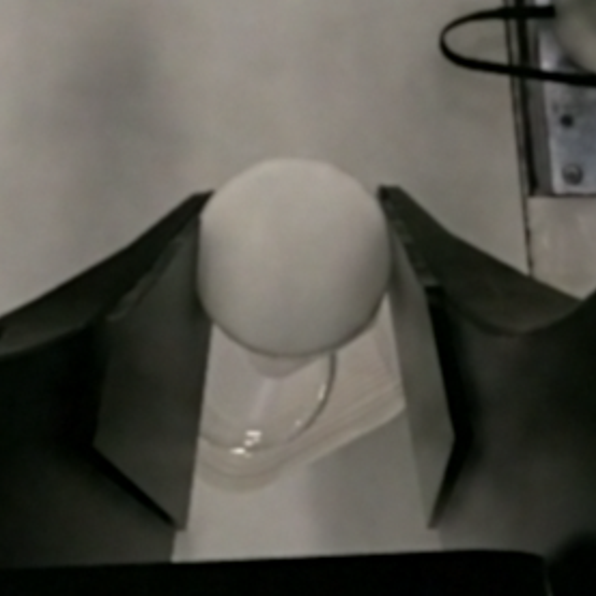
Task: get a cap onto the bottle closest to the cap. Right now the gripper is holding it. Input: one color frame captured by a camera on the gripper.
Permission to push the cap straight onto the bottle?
No. Swing the cap's rear end 13 deg toward the bottom of the picture, pivoting on its leading end. Shift the cap 11.7 mm to the left and 23.1 mm toward the bottom of the picture. Then guide it straight on.
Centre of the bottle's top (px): [242, 369]
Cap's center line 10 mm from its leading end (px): [291, 251]
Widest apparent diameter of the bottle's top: 173 px
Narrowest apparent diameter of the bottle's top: 162 px
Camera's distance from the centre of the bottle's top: 15.1 cm
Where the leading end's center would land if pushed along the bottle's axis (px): [296, 259]
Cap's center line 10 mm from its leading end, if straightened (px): [292, 263]
